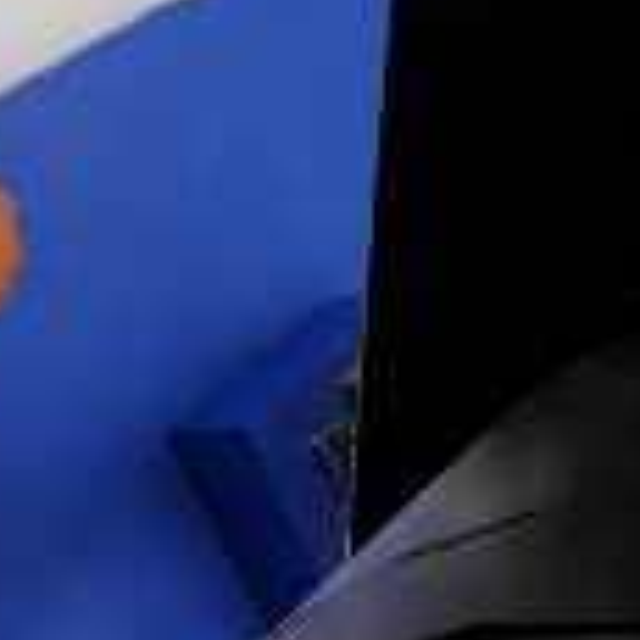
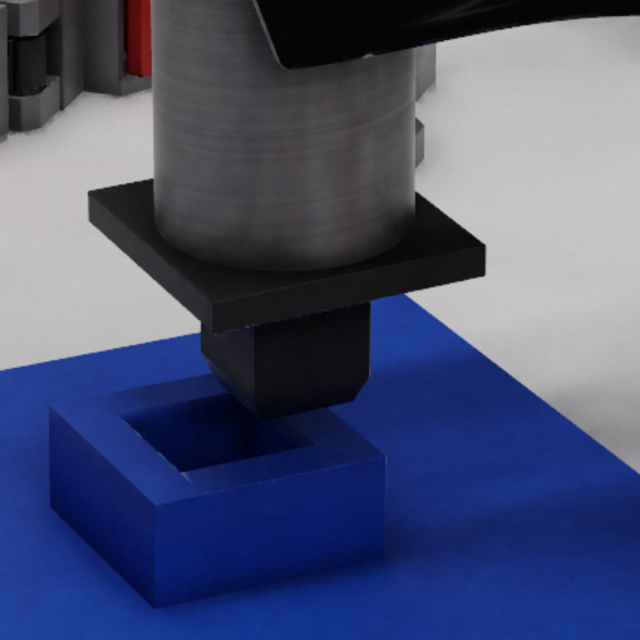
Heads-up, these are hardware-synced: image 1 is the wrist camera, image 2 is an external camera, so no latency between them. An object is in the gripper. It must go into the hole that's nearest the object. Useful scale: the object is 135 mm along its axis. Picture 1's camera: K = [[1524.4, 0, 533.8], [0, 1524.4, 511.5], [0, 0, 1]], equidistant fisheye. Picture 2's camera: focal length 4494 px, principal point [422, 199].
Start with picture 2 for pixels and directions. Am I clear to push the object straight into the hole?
No. Shift the object 10.8 mm left and 2.4 mm farther from the camera. Then guide it straight in.
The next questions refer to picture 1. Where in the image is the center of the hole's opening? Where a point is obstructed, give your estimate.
[388, 469]
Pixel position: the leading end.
[373, 460]
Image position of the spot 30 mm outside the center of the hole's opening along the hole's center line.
[550, 462]
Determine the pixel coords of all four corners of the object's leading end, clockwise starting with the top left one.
[310, 440], [381, 375], [430, 478], [364, 547]
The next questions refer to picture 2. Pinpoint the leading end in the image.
[285, 392]
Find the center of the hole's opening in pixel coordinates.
[216, 429]
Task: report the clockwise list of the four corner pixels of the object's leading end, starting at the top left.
[212, 381], [310, 360], [359, 403], [259, 425]
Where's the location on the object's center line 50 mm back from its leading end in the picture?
[284, 96]
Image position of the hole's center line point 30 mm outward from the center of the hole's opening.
[216, 254]
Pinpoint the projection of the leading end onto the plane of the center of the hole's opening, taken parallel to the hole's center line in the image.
[284, 436]
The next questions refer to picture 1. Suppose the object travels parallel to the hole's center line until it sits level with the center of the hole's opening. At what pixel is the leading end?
[334, 462]
